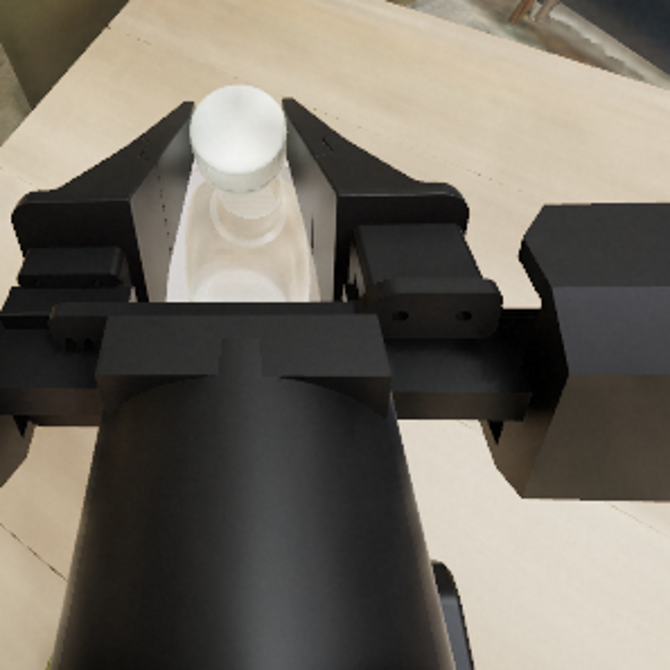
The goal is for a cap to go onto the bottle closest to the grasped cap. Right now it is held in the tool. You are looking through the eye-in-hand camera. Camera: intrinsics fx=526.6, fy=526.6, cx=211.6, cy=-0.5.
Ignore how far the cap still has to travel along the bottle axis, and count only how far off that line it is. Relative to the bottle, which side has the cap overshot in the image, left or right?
Left
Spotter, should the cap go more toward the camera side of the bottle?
Yes
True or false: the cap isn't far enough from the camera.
False
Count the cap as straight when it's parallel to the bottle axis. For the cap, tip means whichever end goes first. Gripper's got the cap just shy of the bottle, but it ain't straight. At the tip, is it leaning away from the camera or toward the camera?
Away
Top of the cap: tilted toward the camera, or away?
Toward
